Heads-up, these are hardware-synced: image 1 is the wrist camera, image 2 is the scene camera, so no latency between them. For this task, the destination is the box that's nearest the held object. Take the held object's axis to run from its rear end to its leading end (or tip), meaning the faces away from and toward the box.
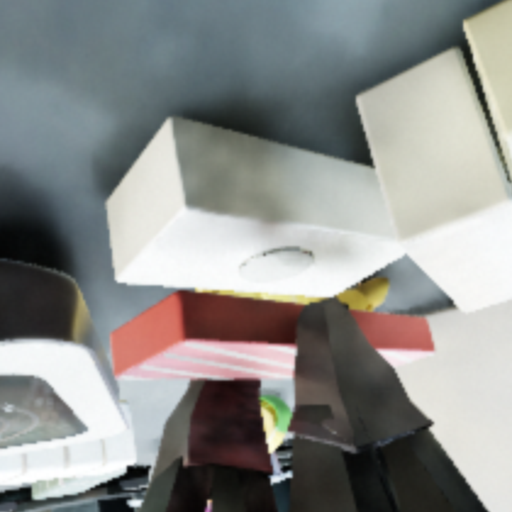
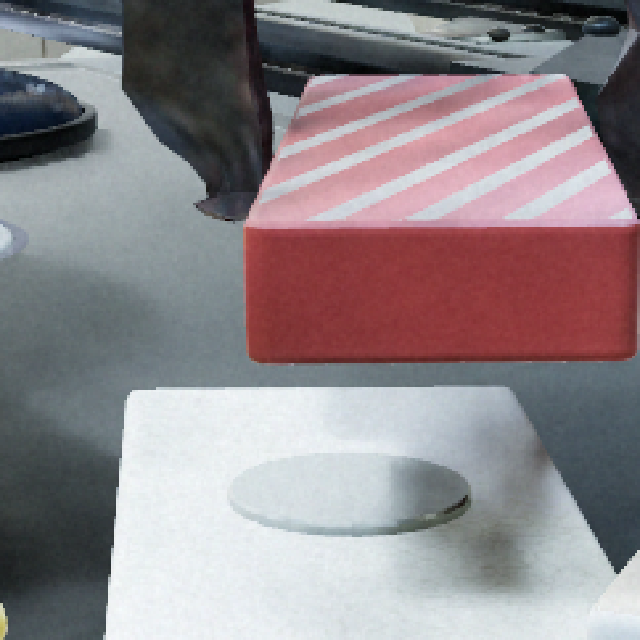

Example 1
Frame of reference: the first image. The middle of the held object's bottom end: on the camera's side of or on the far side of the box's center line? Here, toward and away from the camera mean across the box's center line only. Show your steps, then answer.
The first image: leading end at (288, 324), box at (277, 267)
The second image: leading end at (441, 247), box at (353, 486)
Let g be the gap along the axis, d the offset away from the first image's camera, and s the offset to the right in the first image
s ≈ -0.2 mm
In the first image it looks 12.7 mm out along the axis: 0.93 g + 0.37 d = 12.7
In the second image it looks 6.7 mm across the axis (right is positive): -0.7 d + 0.71 s = 6.7
Solving: g = 17.5 mm, d = -9.8 mm
Answer: Camera's side

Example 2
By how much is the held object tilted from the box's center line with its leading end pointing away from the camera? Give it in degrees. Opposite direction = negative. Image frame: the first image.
-1

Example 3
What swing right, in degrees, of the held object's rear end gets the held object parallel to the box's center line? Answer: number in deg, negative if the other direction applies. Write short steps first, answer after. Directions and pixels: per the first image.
Leading end at (288, 324)
10 mm back along its center line: (297, 368)
If it were straight, that would be at (298, 367)
The difference has a component of 0.9 px left
At about 4.63 px/mm, that's 0.9 / 4.63 = 0.2 mm
Its rear end leans asin(0.2 / 10) = 1° that way, so its leading end points right
Answer: 1

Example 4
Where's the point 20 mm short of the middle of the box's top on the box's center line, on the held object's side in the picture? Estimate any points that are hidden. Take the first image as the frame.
(294, 344)

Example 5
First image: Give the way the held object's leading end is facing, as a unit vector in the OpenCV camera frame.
[-0.17, -0.94, 0.28]

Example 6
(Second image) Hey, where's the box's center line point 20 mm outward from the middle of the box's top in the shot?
(357, 234)

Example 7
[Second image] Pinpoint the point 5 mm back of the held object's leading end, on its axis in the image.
(441, 185)

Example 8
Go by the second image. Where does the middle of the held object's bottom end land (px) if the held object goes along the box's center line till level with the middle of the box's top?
(436, 460)

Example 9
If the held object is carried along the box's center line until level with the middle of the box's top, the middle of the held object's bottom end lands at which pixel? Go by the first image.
(273, 252)

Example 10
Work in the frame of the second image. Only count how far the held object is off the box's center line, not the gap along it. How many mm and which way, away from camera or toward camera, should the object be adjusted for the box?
7.2 mm toward the camera.

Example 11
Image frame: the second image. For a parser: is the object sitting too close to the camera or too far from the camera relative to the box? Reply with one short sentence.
It is too far from the camera.
